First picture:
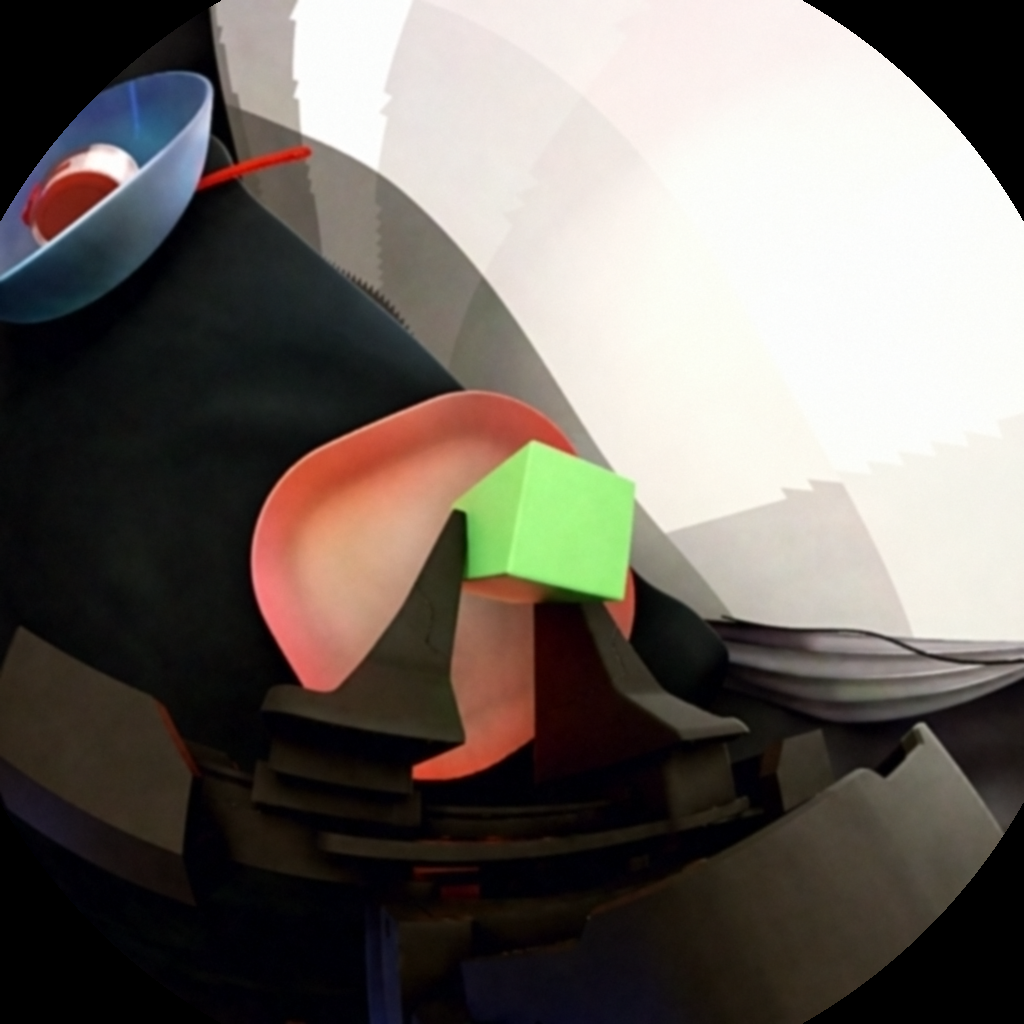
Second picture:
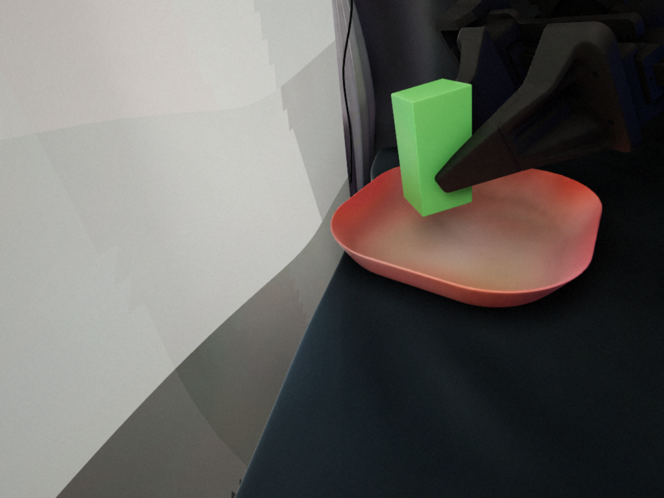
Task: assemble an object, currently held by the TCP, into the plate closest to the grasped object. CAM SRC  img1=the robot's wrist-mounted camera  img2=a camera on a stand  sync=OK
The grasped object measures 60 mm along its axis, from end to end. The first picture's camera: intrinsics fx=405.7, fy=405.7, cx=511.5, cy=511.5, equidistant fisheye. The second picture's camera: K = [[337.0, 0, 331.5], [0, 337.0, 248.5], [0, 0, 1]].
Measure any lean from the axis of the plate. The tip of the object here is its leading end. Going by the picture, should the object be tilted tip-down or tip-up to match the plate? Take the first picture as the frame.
tip-up
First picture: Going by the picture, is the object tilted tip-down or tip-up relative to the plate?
tip-down
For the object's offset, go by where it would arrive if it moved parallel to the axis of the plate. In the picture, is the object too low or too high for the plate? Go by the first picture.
It's too high in the picture.
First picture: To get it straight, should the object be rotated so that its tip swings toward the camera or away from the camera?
Away from the camera
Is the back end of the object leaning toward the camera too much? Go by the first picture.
No
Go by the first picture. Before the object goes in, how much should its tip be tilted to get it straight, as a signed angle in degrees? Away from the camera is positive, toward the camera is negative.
+2°
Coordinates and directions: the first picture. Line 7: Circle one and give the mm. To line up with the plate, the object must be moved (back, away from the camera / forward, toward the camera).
Forward, toward the camera, 4 mm
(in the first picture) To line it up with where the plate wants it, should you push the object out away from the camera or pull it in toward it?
Pull in
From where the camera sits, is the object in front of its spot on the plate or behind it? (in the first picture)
behind
